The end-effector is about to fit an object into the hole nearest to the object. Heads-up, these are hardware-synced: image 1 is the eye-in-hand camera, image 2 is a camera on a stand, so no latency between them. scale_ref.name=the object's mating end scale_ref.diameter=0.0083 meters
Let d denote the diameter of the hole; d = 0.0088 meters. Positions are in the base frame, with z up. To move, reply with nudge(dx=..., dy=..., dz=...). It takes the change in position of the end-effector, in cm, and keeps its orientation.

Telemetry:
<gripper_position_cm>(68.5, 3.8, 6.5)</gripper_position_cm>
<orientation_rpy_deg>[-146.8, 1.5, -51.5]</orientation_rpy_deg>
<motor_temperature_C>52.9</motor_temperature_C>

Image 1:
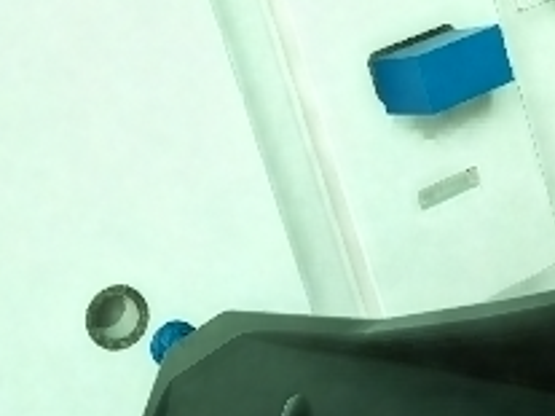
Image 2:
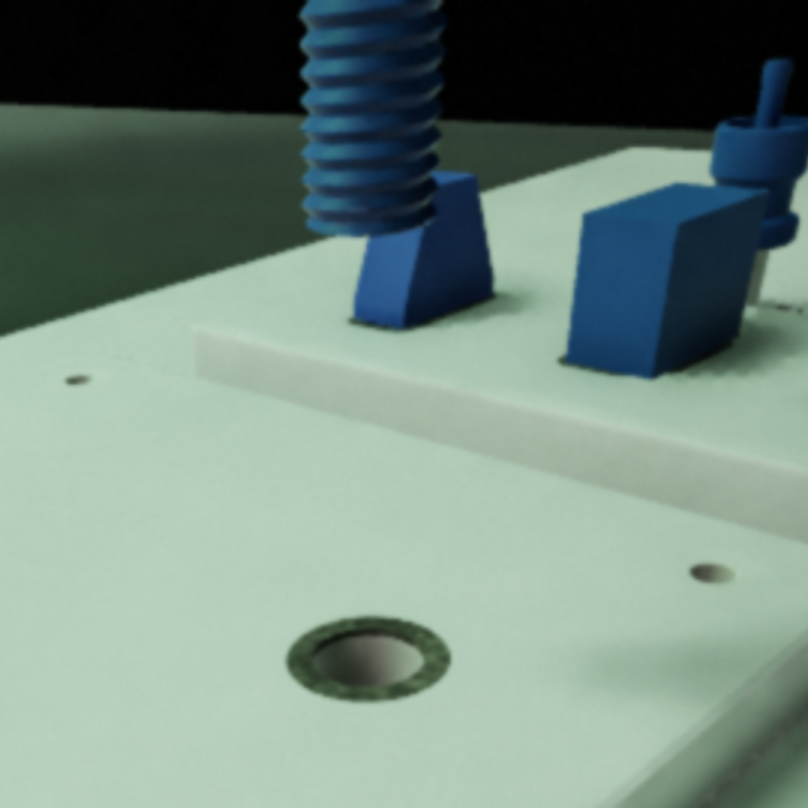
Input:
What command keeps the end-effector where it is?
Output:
nudge(dx=0.0, dy=0.0, dz=0.0)
